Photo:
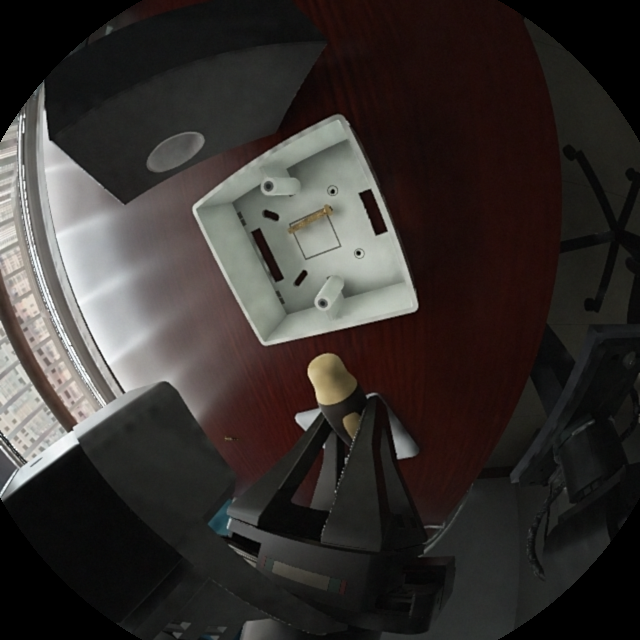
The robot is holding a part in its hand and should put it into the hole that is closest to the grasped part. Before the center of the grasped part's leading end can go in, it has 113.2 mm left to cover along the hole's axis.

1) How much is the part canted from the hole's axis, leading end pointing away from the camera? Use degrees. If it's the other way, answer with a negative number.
3.7

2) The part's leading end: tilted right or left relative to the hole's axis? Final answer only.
right

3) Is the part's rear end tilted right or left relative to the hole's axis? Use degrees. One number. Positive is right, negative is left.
-1.5

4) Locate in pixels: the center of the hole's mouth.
[175, 152]

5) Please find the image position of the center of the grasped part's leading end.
[319, 358]

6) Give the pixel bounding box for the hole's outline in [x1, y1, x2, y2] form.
[149, 133, 202, 170]

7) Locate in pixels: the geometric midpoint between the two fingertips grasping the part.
[355, 404]

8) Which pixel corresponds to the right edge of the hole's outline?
[202, 138]

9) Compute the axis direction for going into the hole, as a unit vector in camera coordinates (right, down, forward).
[-0.44, -0.83, -0.33]

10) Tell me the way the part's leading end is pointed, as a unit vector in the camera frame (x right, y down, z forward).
[-0.44, -0.86, -0.26]

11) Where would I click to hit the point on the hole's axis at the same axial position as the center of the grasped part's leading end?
[296, 371]

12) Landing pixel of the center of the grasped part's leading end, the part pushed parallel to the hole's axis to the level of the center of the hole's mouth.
[200, 138]
